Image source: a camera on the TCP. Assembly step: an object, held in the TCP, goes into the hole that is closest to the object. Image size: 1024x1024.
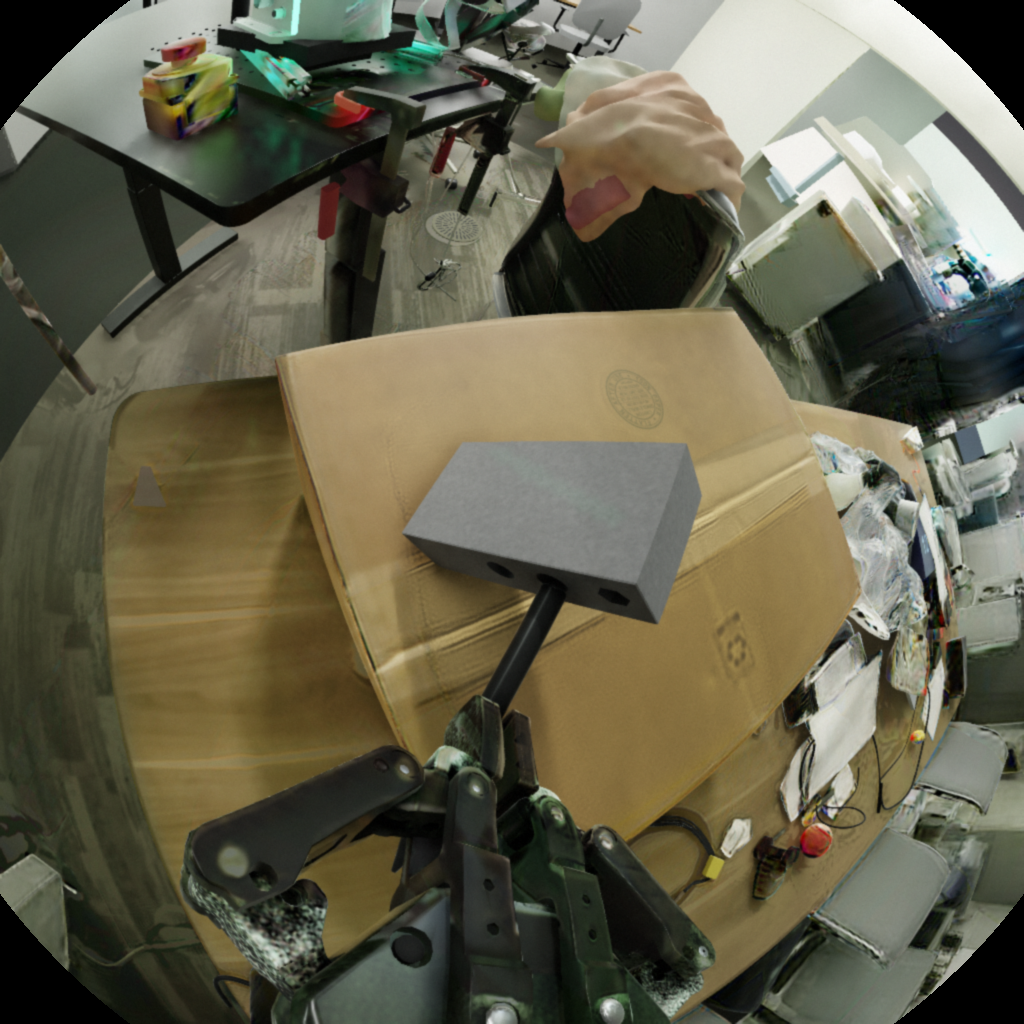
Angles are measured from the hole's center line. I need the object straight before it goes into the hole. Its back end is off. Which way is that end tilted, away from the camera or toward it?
Away from the camera.

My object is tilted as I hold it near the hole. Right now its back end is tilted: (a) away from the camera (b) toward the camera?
a

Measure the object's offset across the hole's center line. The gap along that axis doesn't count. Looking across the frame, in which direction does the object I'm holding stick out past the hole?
To the right.

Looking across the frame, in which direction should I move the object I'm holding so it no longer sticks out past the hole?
To the left.
